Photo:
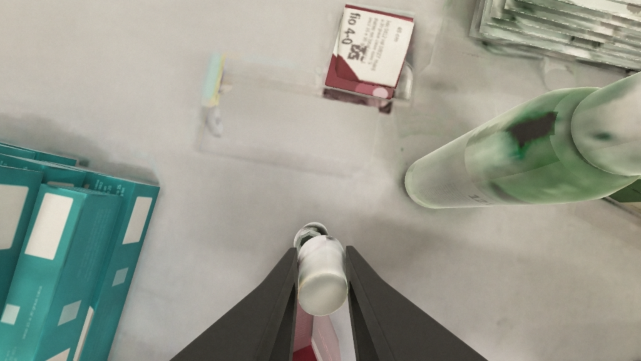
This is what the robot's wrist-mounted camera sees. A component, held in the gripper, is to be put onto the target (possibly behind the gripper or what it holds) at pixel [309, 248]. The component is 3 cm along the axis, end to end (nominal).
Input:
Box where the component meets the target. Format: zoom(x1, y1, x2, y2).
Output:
zoom(270, 210, 370, 310)
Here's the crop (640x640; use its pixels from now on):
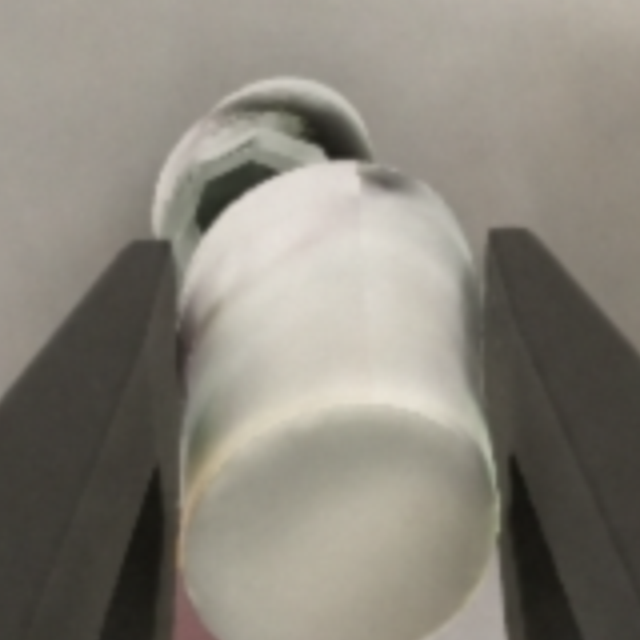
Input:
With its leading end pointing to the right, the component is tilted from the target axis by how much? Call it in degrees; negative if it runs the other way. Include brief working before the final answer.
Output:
Leading end at (326, 290)
20 mm back along its center line: (334, 446)
If it were straight, that would be at (326, 344)
The difference has a component of 8.3 px to the right
At about 16.23 px/mm, that's 8.3 / 16.23 = 0.5 mm
Its back end leans asin(0.5 / 20) = 1° that way, so its leading end points to the left
Answer: -1
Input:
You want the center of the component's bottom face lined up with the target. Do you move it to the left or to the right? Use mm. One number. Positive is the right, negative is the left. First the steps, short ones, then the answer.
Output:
Leading end at (326, 290), target at (253, 243)
Gap along the axis ≈ 25.3 mm
Pushed straight on, it lands at (326, 243)
Its miss has a component of 73.0 px to the right
Scale that way ≈ 11.21 px/mm
Offset = 73.0 / 11.21 = 6.5 mm
Answer: -6.5
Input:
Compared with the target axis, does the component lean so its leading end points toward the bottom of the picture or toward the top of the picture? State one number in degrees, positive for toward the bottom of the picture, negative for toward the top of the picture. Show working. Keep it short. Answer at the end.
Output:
Leading end at (326, 290)
20 mm back along its center line: (334, 446)
If it were straight, that would be at (326, 344)
The difference has a component of 106.0 px toward the bottom of the picture
At about 16.83 px/mm, that's 106.0 / 16.83 = 6.3 mm
Its back end leans asin(6.3 / 20) = 18° that way, so its leading end points toward the top of the picture
Answer: -18
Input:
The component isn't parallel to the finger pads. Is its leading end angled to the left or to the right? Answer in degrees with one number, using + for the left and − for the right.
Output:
1
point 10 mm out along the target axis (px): (248, 260)
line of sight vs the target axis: 8°
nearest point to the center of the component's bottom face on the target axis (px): (238, 290)
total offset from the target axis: 6.5 mm
